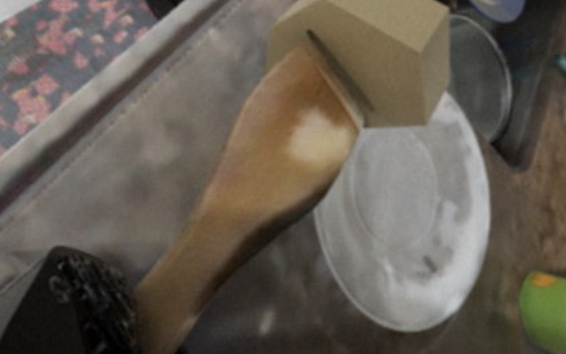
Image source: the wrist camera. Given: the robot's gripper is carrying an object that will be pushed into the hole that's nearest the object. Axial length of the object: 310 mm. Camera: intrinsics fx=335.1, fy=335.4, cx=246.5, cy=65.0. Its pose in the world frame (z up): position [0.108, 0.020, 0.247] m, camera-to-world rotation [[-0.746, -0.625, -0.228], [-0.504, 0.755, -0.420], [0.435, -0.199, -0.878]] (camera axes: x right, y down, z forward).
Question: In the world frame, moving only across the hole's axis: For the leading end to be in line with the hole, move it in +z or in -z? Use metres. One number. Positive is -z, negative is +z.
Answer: 0.0015
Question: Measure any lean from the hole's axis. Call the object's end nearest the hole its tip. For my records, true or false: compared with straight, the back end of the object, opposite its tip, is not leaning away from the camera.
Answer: True
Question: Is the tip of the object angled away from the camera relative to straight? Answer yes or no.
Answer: yes
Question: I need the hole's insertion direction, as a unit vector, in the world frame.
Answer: [-0.17, -0.98, 0.00]
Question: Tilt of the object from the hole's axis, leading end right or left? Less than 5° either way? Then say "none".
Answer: none
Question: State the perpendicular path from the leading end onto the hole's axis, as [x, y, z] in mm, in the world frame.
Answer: [-1.1, 0.2, -1.5]
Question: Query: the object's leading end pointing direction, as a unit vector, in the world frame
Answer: [-0.27, -0.93, -0.26]
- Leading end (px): (336, 78)
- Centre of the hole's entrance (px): (341, 72)
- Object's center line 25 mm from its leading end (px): (318, 103)
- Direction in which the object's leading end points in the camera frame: [0.56, -0.48, 0.68]
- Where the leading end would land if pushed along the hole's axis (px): (342, 71)
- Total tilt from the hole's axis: 16°
